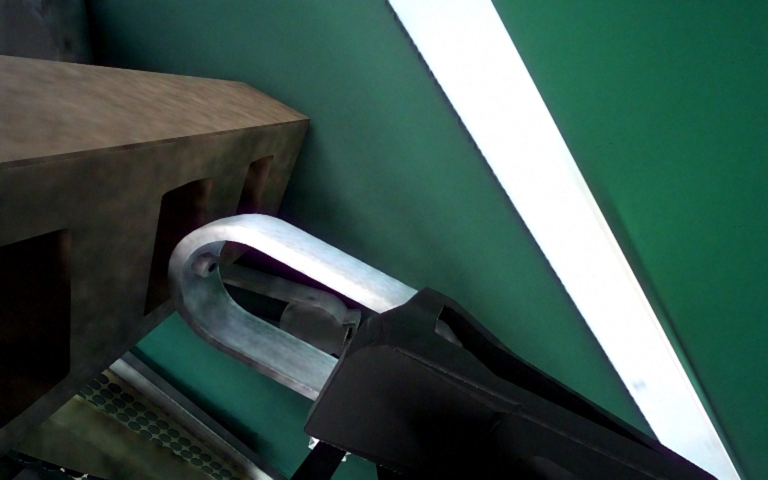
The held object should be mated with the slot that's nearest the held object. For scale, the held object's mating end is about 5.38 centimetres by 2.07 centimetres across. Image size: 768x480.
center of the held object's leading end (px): (187, 251)
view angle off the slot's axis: 65.3 degrees
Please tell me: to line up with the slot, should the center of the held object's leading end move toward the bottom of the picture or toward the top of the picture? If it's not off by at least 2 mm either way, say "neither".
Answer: neither
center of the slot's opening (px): (178, 247)
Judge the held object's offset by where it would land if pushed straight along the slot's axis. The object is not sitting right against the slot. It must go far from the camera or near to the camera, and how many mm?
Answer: Far from the camera, by 1.9 mm.
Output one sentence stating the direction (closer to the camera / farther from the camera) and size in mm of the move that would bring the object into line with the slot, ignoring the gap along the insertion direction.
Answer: Move it 1.9 mm farther from the camera.
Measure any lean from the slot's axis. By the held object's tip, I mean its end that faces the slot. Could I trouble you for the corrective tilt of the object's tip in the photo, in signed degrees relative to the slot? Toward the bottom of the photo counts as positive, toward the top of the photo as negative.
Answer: +2.1°
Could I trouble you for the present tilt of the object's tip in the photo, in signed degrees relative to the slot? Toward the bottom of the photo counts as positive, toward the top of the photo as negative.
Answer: -2.1°
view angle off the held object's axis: 62.6 degrees
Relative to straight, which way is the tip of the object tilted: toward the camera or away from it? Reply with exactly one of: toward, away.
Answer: away
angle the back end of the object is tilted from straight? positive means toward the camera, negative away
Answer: +4.1°
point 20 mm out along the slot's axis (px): (226, 270)
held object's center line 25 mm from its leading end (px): (245, 281)
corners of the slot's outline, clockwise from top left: (162, 191), (214, 173), (188, 284), (142, 319)
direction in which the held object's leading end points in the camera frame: [-0.88, -0.47, -0.01]
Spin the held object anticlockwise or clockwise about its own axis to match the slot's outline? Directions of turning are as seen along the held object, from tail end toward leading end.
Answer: anticlockwise
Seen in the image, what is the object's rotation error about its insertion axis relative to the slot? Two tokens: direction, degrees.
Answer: clockwise 6.4
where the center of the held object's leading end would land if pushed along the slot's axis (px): (176, 246)
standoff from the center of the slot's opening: 4.4 mm
